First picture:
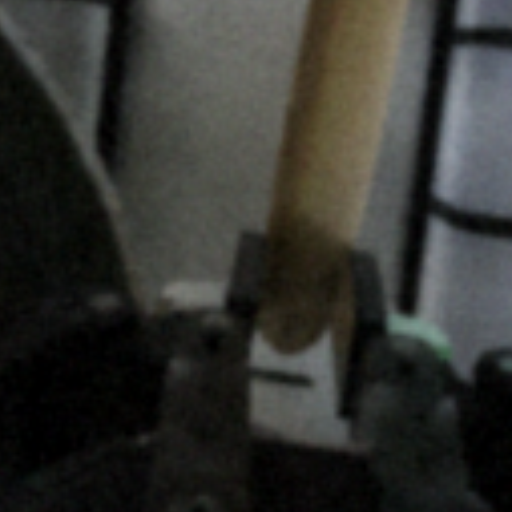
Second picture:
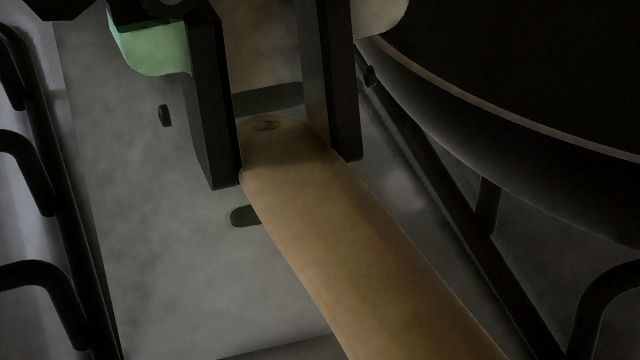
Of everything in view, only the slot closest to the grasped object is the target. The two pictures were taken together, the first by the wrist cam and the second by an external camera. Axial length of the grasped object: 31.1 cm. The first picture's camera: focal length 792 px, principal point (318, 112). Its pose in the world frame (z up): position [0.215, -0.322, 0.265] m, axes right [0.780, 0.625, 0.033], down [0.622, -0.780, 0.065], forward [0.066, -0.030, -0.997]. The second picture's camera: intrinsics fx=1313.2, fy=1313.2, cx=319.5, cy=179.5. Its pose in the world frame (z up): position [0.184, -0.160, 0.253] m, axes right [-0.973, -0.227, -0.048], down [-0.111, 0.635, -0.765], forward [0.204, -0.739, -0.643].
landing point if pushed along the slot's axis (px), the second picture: (252, 109)
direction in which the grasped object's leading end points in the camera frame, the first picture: [-0.17, 0.90, 0.41]
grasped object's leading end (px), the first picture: (286, 347)
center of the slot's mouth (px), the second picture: (263, 100)
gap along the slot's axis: 6.9 mm

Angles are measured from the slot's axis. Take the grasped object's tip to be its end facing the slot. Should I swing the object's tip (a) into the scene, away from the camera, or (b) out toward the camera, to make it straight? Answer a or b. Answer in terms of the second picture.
b

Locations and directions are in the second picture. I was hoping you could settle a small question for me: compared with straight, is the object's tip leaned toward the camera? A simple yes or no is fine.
No
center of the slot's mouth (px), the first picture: (270, 376)

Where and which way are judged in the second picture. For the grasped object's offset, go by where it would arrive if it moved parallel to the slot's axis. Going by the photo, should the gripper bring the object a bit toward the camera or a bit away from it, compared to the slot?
A bit toward the camera, 1.2 mm.

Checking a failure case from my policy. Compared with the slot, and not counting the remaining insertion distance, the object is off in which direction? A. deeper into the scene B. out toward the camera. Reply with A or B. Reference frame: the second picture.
A

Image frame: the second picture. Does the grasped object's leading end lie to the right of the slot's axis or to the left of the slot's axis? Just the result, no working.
left

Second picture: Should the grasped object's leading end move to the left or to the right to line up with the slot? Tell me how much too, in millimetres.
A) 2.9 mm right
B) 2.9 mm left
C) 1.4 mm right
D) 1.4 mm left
A
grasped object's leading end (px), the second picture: (259, 127)
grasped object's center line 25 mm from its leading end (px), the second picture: (283, 158)
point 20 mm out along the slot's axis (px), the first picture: (285, 295)
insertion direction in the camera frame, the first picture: [-0.19, 0.98, 0.06]
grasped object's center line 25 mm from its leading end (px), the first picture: (303, 262)
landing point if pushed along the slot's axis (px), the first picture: (281, 374)

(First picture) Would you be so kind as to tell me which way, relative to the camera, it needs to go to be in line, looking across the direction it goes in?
Toward the camera

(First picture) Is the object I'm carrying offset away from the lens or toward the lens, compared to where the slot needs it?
It's offset away from the lens.
